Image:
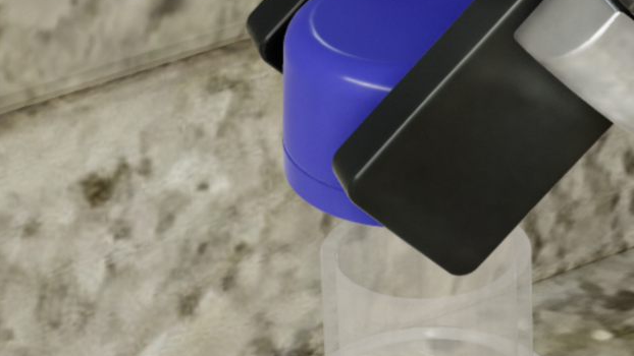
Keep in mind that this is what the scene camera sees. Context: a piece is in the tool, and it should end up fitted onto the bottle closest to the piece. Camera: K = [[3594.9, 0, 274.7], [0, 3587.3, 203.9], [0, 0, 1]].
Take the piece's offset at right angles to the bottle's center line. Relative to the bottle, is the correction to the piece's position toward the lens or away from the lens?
Toward the lens
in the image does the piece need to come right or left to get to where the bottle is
right
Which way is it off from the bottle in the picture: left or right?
Left
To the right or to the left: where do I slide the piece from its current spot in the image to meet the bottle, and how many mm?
To the right, 2 mm
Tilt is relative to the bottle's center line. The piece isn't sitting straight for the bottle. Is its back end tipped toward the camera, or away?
Toward
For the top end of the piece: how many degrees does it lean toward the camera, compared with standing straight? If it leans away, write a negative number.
+1.6°
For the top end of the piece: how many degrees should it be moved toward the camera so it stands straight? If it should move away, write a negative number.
-1.6°
